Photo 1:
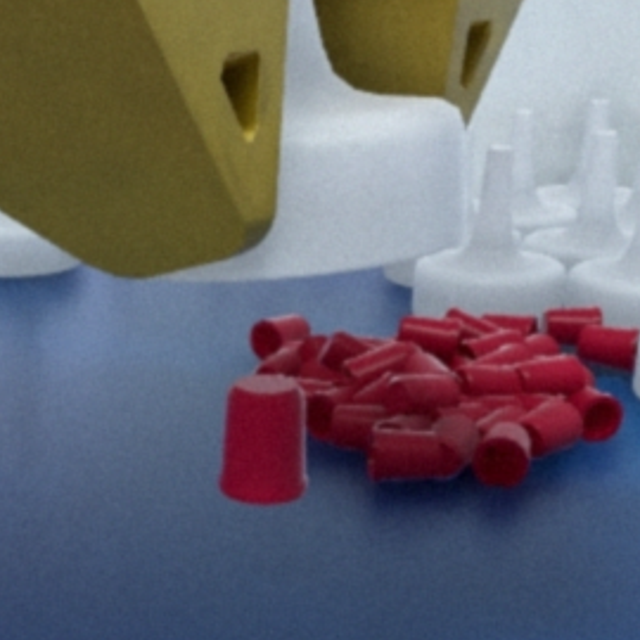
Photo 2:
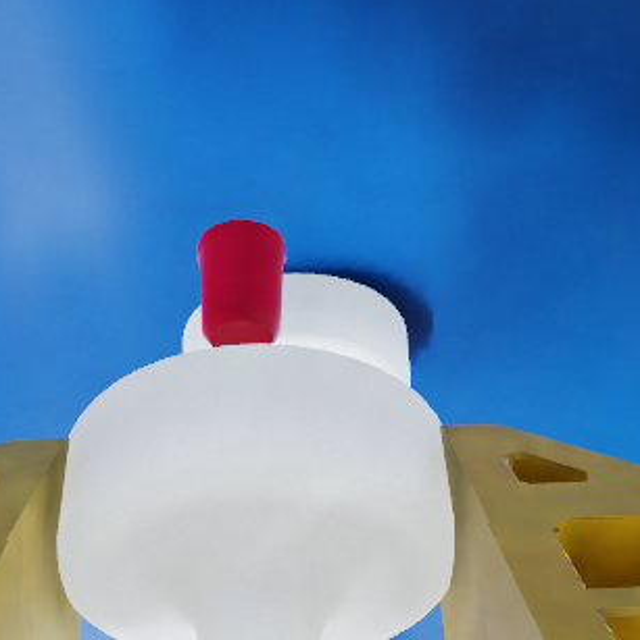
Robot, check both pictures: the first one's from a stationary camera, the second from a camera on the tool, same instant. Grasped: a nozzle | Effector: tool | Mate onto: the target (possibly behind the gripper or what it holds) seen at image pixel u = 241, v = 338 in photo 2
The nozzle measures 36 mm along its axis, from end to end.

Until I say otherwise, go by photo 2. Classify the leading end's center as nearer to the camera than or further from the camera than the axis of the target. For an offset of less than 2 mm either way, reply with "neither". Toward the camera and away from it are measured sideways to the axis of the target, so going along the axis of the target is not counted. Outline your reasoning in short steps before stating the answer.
Photo 2: leading end at (259, 463), target at (241, 338)
Photo 1: leading end at (282, 246), target at (265, 383)
Let g be the gap along the axis, d the offset away from photo 2's camera, and s the offset to the right in photo 2
s ≈ 1.6 mm
In photo 2 it looks 10.6 mm out along the axis: 0.83 g + 0.56 d = 10.6
In photo 1 it looks 1.2 mm across the axis (right is positive): 0.85 d + 0.52 s = 1.2
Solving: g = 12.5 mm, d = 0.4 mm
=> neither
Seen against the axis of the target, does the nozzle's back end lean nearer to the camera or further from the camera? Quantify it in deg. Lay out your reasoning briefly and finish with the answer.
Leading end at (259, 463)
10 mm back along its center line: (259, 567)
If it were straight, that would be at (259, 573)
The difference has a component of 5.5 px nearer to the camera
At about 5.29 px/mm, that's 5.5 / 5.29 = 1.0 mm
Its back end leans asin(1.0 / 10) = 6° that way, so its leading end points further from the camera
=> 6° nearer
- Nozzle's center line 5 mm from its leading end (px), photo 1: (279, 190)
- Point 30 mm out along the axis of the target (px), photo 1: (275, 45)
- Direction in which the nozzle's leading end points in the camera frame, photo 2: [-0.05, -0.73, 0.68]
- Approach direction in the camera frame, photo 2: [-0.05, -0.79, 0.60]
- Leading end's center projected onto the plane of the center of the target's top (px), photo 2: (258, 341)
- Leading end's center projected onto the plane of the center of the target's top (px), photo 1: (278, 380)
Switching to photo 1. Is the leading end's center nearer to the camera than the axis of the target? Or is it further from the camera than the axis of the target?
Further
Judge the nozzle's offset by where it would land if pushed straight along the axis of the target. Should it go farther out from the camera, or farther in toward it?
Farther in toward the camera, 1.1 mm.
